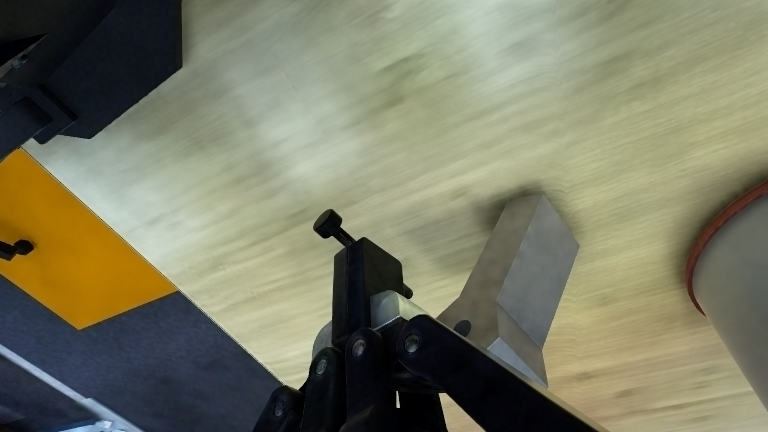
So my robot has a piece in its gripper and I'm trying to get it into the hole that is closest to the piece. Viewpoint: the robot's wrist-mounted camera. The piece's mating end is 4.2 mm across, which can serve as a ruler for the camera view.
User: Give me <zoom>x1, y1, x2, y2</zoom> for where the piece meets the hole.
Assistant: <zoom>380, 280, 490, 390</zoom>
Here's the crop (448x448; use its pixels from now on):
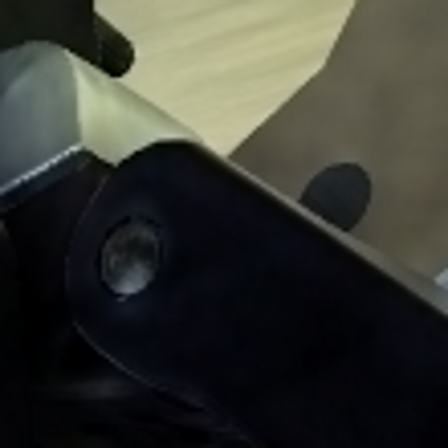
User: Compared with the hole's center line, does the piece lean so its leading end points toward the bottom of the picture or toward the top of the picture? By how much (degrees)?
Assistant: Can't tell exactly from this view: probably between 26.0 degrees up and 4.0 degrees down. I'd look again from closer, or from another side.
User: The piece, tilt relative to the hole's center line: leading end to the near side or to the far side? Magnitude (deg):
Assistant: Can't tell exactly from this view: somewhere between 18.0 degrees to the near side and 12.0 degrees to the far side. A closer look or another angle would help.
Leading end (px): (122, 64)
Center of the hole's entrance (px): (333, 201)
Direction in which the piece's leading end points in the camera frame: [0.67, 0.63, 0.39]
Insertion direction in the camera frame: [0.63, 0.65, 0.42]
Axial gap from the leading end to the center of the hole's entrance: 31.3 mm
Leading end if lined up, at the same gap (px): (151, 25)
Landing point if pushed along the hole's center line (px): (307, 239)
